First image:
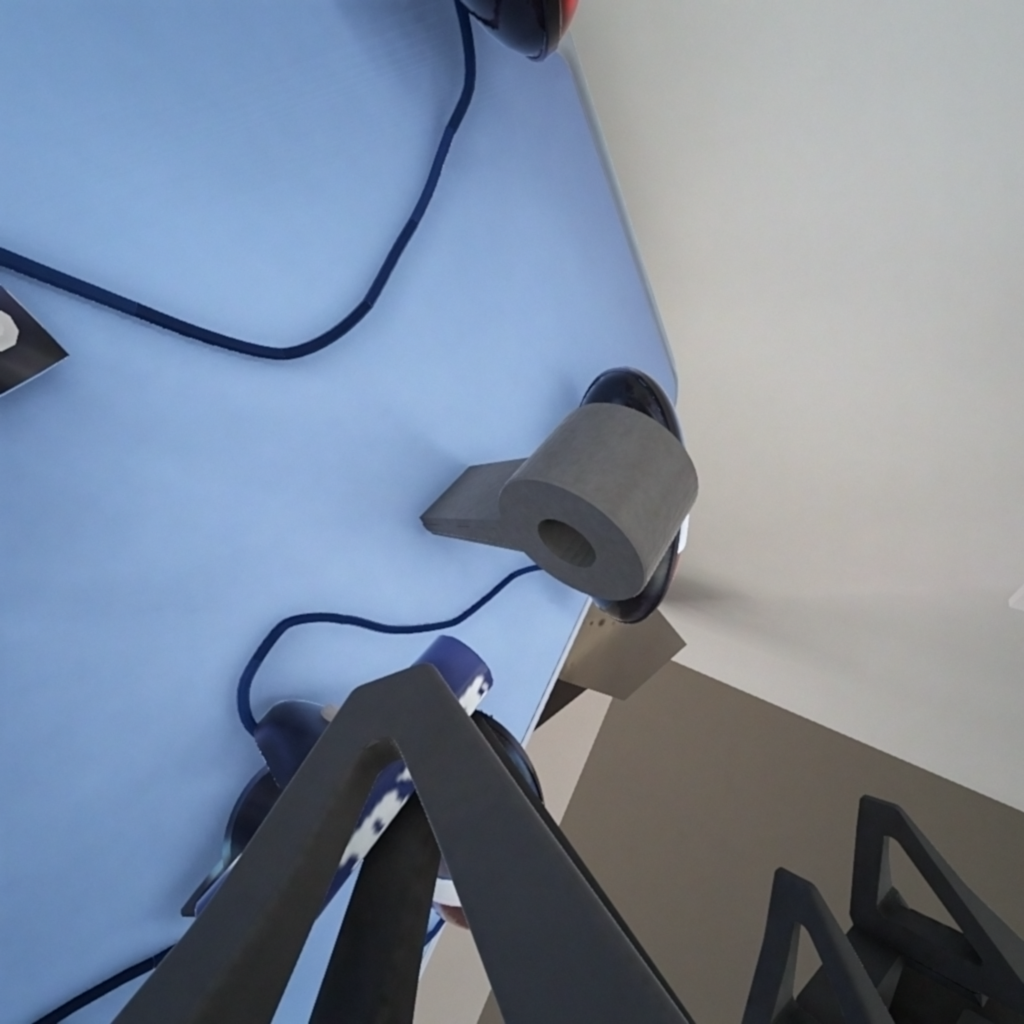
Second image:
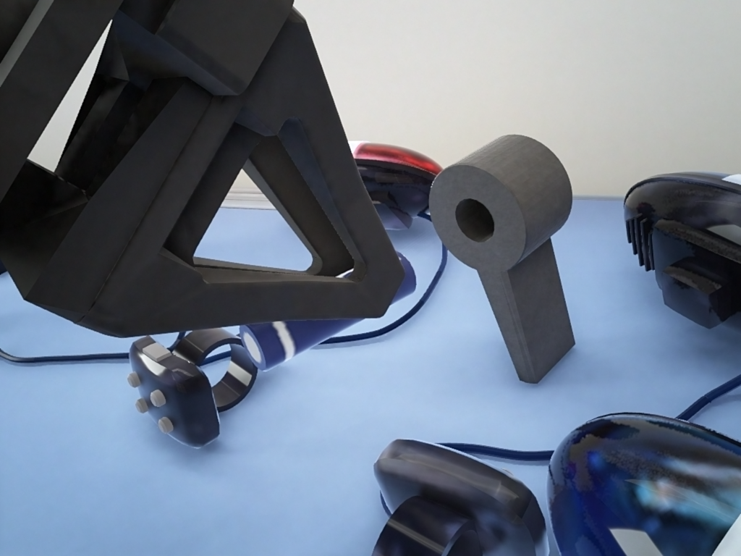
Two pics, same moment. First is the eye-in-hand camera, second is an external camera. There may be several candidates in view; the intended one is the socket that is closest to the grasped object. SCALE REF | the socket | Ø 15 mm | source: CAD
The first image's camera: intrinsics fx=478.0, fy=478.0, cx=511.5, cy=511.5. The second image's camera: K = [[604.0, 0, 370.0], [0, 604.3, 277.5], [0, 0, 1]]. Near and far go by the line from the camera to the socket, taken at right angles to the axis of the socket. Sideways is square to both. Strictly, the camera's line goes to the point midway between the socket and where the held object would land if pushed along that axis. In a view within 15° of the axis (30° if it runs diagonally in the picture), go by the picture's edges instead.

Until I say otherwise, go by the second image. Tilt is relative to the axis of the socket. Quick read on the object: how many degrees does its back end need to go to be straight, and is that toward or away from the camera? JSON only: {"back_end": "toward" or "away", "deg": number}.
{"back_end": "toward", "deg": 4}
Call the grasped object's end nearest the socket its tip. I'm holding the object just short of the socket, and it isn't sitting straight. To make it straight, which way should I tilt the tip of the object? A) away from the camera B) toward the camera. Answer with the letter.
A
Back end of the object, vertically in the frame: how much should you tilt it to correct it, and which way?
7°, down
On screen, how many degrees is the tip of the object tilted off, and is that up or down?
7°, down
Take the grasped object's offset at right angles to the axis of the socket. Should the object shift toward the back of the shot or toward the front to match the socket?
Toward the front
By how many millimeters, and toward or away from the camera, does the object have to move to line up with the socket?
2.2 mm toward the camera.
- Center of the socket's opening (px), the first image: (566, 543)
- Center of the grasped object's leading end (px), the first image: (468, 655)
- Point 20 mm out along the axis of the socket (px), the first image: (514, 613)
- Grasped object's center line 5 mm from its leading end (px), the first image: (452, 675)
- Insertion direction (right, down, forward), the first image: [0.58, -0.67, 0.46]
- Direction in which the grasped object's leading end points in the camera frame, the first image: [0.57, -0.59, 0.57]
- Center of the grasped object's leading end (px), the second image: (404, 270)
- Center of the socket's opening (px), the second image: (474, 220)
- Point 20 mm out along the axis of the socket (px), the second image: (434, 248)
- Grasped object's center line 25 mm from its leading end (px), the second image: (334, 306)
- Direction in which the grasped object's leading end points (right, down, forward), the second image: [0.78, -0.39, 0.48]
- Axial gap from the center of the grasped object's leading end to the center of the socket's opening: 0.0322 m
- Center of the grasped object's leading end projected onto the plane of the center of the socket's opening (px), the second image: (471, 224)
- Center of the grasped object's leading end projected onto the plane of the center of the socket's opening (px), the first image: (558, 537)
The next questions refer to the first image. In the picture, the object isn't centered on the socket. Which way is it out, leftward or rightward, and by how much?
Leftward, 2.2 mm
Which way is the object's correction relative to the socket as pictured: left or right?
Right
